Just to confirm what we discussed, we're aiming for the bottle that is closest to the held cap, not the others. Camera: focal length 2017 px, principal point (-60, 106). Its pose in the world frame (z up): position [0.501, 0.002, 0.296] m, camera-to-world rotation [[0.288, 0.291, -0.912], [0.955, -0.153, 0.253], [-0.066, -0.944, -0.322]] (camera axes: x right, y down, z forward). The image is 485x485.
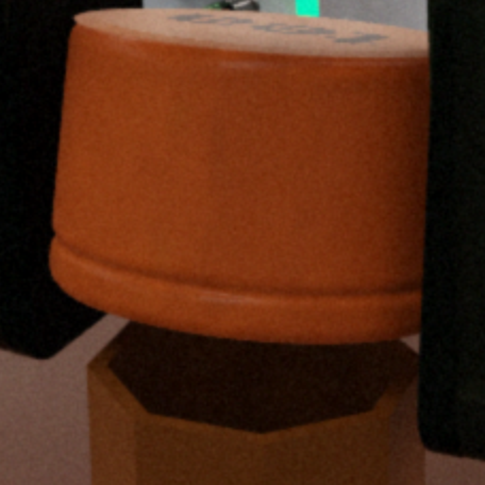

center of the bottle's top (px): (254, 362)
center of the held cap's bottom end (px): (248, 295)
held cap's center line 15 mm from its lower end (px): (263, 104)
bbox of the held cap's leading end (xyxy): [48, 250, 452, 349]
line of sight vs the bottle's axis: 64°
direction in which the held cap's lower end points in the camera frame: [-0.06, 0.99, 0.15]
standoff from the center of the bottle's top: 4.5 mm
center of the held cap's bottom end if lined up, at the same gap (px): (253, 309)
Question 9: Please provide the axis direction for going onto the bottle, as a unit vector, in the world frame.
[0.00, 0.00, -1.00]
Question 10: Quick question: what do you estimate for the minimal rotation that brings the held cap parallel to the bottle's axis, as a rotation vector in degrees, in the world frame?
[10, 8, 0]
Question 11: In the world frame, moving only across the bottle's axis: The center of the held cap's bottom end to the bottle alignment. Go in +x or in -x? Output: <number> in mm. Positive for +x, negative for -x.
2.5
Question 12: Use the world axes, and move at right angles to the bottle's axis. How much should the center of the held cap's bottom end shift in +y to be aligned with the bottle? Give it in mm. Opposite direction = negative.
-0.8
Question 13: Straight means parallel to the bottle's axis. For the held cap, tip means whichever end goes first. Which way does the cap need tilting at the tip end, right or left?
Right
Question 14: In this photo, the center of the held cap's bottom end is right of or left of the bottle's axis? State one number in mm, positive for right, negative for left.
-0.4
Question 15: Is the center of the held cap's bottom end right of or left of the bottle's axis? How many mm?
0.4 mm left
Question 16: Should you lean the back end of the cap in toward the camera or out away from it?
toward
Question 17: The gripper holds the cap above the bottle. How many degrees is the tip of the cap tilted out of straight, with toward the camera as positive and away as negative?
+11°
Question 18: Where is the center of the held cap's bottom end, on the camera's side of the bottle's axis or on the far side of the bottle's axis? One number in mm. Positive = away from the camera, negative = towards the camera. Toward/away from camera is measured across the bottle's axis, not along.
2.6
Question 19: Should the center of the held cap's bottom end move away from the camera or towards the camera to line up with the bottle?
towards
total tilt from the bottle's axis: 13°
